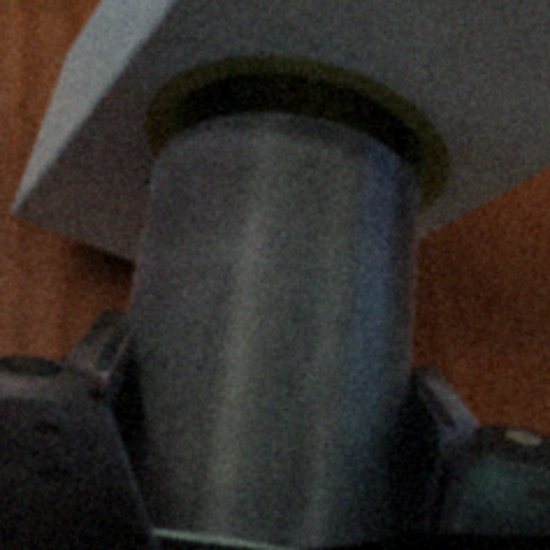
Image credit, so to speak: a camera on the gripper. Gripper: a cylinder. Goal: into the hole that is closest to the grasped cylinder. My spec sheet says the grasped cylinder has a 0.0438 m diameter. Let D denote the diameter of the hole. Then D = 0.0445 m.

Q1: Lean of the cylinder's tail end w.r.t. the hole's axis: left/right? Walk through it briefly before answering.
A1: Leading end at [287, 191]
50 mm back along its center line: [251, 494]
If it were straight, that would be at [229, 490]
The difference has a component of 21.7 px right
At about 7.14 px/mm, that's 21.7 / 7.14 = 3.0 mm
Its tail end leans asin(3.0 / 50) = 3° that way, so its leading end points left
Answer: right

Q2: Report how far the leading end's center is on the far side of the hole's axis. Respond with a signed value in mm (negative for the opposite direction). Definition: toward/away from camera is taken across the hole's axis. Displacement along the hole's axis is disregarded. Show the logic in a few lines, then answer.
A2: Leading end at [287, 191], hole at [296, 158]
Gap along the axis ≈ 8.6 mm
Pushed straight in, it lands at [295, 149]
Its miss has a component of 8.2 px toward the camera
Scale that way ≈ 3.28 px/mm
Offset = 8.2 / 3.28 = 2.5 mm
Answer: -2.5
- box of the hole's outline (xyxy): [168, 72, 425, 225]
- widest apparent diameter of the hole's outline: 261 px
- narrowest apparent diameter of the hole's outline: 146 px
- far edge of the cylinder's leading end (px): [276, 251]
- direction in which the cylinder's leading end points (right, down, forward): [0.08, -0.88, 0.47]
